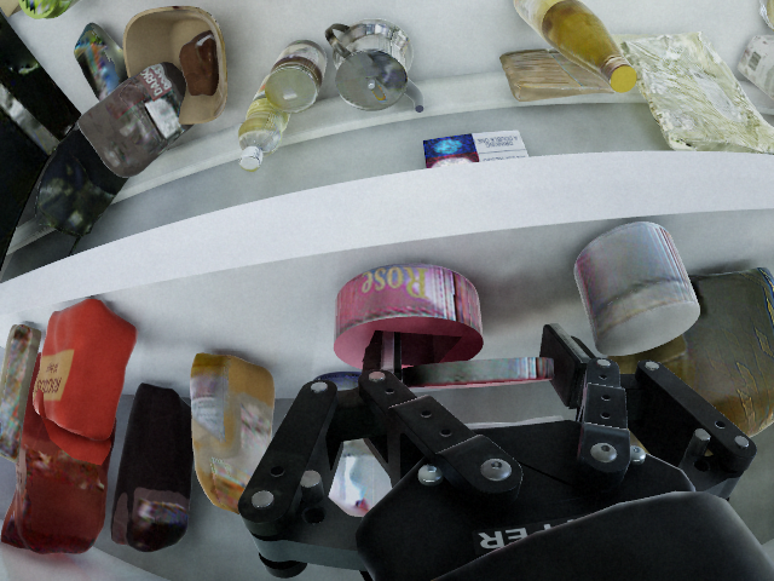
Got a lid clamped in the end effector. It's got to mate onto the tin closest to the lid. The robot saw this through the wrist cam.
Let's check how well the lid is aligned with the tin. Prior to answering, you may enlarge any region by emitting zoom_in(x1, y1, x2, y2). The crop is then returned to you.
zoom_in(260, 80, 740, 560)
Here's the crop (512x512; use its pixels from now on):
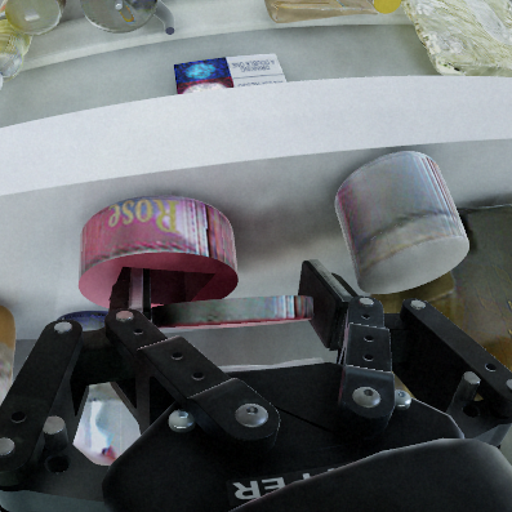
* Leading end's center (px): (232, 305)
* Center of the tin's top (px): (158, 288)
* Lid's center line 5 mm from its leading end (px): (232, 317)
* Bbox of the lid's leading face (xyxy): [150, 295, 312, 311]
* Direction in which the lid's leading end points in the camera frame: [-0.01, -0.96, 0.28]
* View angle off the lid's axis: 86 degrees
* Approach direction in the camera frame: [-0.01, -0.85, 0.52]
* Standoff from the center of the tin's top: 9.0 mm
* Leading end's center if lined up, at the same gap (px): (159, 309)
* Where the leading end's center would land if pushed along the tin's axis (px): (229, 285)
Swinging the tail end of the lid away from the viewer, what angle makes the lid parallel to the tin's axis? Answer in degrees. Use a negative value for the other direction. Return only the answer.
-15
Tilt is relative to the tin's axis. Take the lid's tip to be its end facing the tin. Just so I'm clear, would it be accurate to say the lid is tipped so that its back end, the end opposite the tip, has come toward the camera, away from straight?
No
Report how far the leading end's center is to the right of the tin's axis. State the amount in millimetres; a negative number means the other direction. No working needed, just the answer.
29.4
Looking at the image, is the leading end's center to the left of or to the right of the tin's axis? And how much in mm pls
29.4 mm right
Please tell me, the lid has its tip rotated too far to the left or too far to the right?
Too far to the right.
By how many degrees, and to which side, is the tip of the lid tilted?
2° to the right
